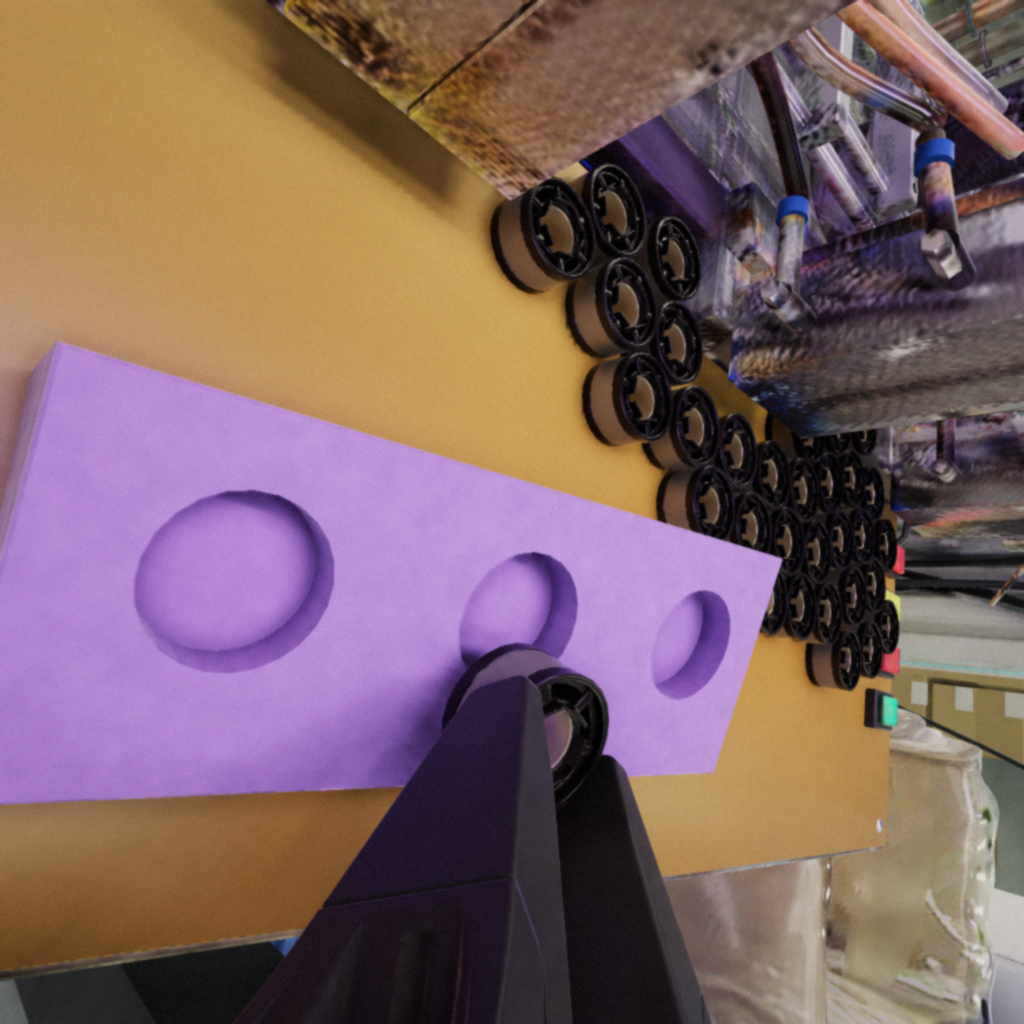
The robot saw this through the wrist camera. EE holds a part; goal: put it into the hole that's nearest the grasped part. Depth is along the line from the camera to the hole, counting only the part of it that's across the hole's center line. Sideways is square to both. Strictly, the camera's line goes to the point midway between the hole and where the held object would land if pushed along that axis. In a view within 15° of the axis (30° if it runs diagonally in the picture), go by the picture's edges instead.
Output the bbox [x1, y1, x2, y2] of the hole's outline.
[458, 552, 577, 689]
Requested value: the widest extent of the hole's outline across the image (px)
146 px
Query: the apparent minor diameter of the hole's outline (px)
109 px
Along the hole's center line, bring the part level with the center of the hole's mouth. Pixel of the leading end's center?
[488, 697]
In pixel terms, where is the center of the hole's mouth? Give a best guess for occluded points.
[521, 622]
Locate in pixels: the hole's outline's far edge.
[562, 653]
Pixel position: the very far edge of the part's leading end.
[544, 736]
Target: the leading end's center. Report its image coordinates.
[503, 710]
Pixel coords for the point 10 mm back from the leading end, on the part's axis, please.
[537, 737]
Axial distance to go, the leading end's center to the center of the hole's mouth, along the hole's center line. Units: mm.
5.4 mm
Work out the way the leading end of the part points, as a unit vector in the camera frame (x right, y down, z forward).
[-0.57, -0.21, 0.79]
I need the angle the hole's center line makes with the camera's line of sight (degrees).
41 degrees
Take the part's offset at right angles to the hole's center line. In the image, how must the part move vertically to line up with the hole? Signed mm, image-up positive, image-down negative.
+14.9 mm
